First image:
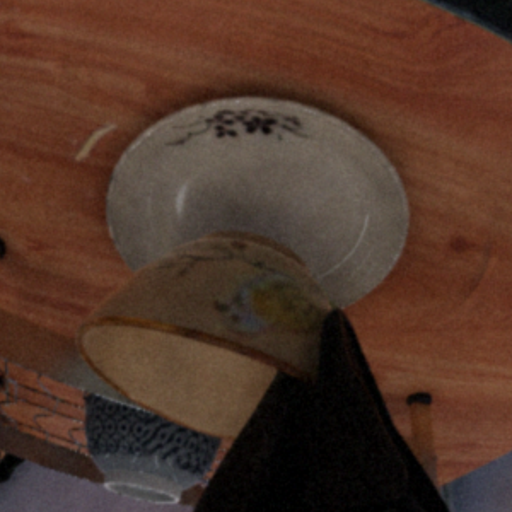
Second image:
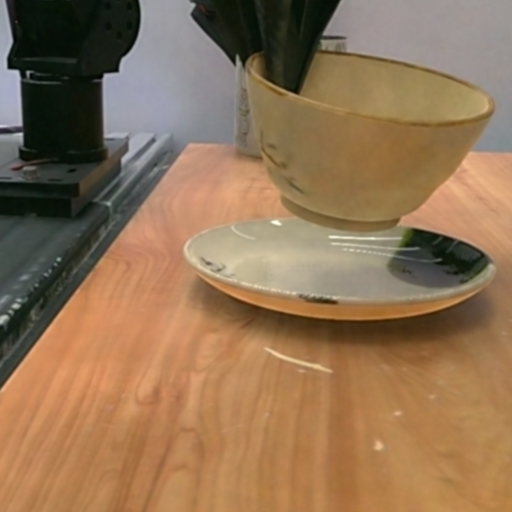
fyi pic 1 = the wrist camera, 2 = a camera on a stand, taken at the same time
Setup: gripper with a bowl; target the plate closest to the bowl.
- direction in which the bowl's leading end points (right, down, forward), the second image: [-0.10, 0.88, 0.47]
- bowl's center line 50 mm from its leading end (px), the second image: (360,108)
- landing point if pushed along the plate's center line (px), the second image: (335,254)
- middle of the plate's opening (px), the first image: (257,237)
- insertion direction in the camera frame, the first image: [0.05, -0.70, 0.71]
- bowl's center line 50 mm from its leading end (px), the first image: (218,371)
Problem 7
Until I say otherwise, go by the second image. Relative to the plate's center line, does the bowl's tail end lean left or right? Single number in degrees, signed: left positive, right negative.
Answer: -7
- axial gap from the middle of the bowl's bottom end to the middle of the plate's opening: 23.6 mm
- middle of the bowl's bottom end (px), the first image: (250,273)
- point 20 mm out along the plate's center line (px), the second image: (337,214)
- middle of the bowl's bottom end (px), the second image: (339,208)
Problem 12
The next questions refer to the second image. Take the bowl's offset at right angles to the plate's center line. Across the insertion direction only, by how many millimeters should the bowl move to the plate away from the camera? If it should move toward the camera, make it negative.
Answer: +1.5 mm
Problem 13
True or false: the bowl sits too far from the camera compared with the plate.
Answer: False
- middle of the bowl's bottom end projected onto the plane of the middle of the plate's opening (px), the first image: (254,237)
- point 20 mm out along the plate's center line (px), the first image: (254,267)
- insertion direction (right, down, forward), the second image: [-0.01, 0.95, 0.31]
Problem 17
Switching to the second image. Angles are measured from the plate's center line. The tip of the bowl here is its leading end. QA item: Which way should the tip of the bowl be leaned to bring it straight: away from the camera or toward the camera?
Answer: The tip should be leaned 8° toward the camera.
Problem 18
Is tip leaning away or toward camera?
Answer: away
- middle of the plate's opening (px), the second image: (334,253)
